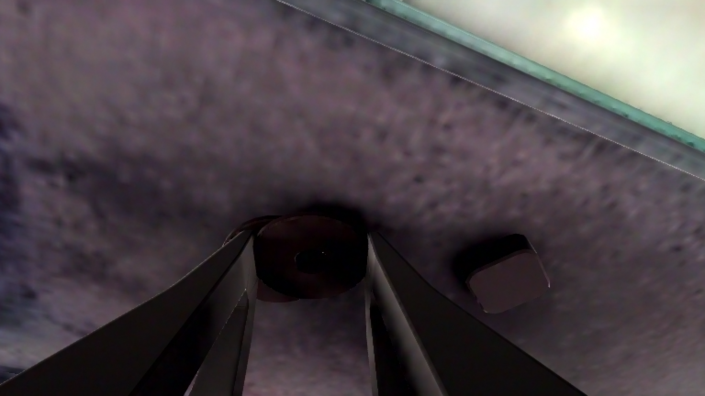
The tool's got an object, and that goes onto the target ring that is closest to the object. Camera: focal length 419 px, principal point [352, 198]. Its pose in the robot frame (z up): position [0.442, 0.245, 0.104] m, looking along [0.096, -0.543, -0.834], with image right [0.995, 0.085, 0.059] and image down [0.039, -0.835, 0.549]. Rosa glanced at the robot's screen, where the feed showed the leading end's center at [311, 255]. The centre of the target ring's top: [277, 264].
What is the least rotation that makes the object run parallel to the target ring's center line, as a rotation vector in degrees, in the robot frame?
[-5, 0, 0]
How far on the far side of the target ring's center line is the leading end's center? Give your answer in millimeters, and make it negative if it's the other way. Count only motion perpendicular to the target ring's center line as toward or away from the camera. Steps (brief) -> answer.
Leading end at [311, 255], target ring at [277, 264]
Gap along the axis ≈ 4.3 mm
Pushed straight on, it lands at [312, 244]
Its miss has a component of 22.8 px towards the camera
Scale that way ≈ 2.94 px/mm
Offset = 22.8 / 2.94 = 7.8 mm
Answer: -7.8
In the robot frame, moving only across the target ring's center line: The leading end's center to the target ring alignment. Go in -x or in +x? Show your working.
Move right ≈ -8.5 mm, along [1.00, -0.05, 0.00]
Move away from the camera ≈ 7.8 mm, along [-0.05, -1.00, 0.00]
x: -8.5 × 1.0 + 7.8 × -0.05 = -8.9 mm
Answer: -x
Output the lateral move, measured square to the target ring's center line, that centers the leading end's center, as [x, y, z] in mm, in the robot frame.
[-8.9, -7.3, 0.0]
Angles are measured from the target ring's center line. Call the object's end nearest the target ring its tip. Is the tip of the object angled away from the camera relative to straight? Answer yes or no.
no
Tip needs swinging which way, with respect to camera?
Away from the camera.
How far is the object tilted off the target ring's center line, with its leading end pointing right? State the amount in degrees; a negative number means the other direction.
0
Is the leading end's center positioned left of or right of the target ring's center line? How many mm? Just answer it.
Right, 8.5 mm
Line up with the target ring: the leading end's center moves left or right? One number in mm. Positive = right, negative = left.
-8.5
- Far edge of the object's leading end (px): [307, 293]
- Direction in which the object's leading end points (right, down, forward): [-0.04, -0.63, 0.78]
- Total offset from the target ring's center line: 11.5 mm
